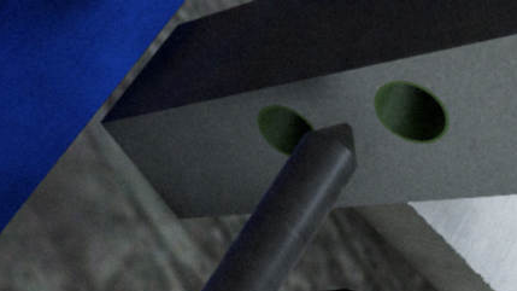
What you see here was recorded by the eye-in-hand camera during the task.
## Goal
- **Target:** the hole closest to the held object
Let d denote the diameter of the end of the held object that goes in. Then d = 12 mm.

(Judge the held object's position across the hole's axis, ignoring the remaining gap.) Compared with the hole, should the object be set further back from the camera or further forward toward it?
Further back
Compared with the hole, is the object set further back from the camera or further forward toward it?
Further forward
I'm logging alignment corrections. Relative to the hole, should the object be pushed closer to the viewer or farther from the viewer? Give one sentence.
It should be pushed farther from the viewer.
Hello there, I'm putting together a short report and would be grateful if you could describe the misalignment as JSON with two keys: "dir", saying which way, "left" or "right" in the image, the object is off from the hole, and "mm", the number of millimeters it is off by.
{"dir": "left", "mm": 9.2}
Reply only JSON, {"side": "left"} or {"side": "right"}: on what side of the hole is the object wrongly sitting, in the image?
{"side": "left"}
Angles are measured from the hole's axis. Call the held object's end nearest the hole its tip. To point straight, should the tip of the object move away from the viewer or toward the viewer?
away
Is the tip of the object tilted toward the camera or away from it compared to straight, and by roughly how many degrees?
Toward the camera, 12.7°
